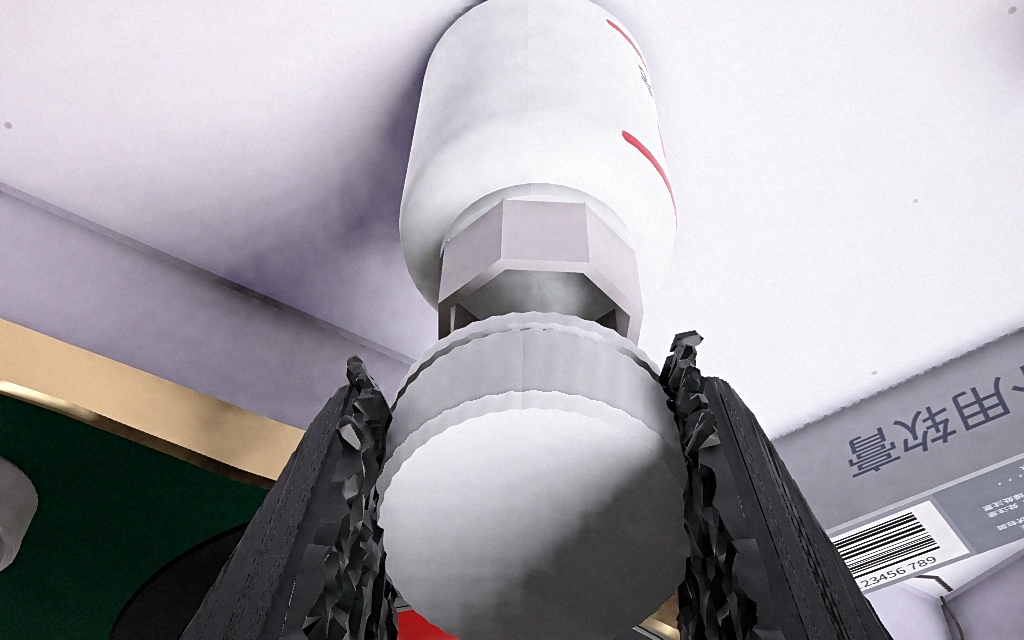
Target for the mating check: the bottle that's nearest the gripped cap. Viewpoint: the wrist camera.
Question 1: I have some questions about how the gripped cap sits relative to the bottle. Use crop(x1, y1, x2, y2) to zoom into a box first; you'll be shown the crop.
crop(270, 140, 750, 620)
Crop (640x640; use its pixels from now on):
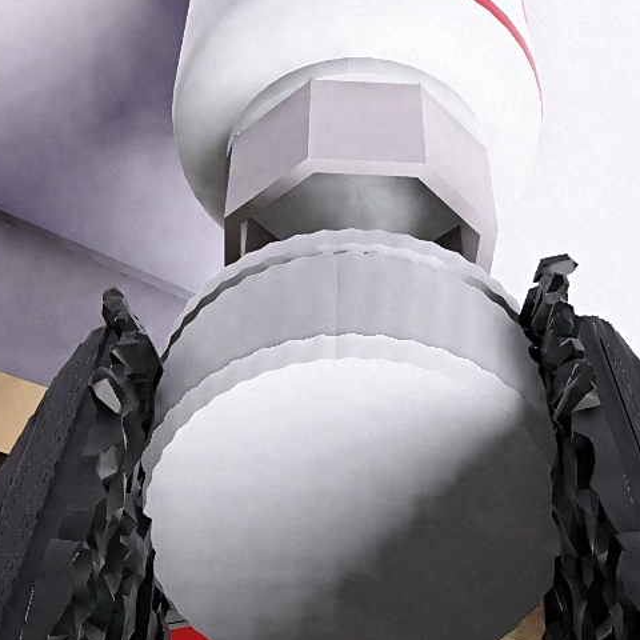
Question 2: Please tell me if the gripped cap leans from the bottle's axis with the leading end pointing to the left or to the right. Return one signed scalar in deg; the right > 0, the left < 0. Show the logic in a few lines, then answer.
Leading end at (352, 400)
10 mm back along its center line: (352, 483)
If it were straight, that would be at (353, 508)
The difference has a component of 0.2 px to the left
At about 14.4 px/mm, that's 0.2 / 14.4 = 0.0 mm
Its tail end leans asin(0.0 / 10) = 0° that way
Final answer: 0
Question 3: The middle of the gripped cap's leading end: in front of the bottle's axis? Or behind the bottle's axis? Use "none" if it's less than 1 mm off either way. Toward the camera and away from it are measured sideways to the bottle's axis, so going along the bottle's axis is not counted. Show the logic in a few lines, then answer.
Leading end at (352, 400), bottle at (357, 266)
Gap along the axis ≈ 15.5 mm
Pushed straight on, it lands at (352, 263)
Its miss has a component of 3.3 px toward the viewer
Scale that way ≈ 8.67 px/mm
Offset = 3.3 / 8.67 = 0.4 mm
Final answer: none
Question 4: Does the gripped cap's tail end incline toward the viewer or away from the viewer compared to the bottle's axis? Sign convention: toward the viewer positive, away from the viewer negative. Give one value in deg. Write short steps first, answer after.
If it were straight, the gripped cap would be seen about 48° from end-on
It's seen about 35° from end-on
Its tail end leans 48 - 35 = 13° toward the viewer, so its leading end points away from the viewer
Final answer: 13
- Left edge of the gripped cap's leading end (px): (156, 400)
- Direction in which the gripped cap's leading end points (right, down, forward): [0.02, -0.46, 0.89]
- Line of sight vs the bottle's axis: 42°
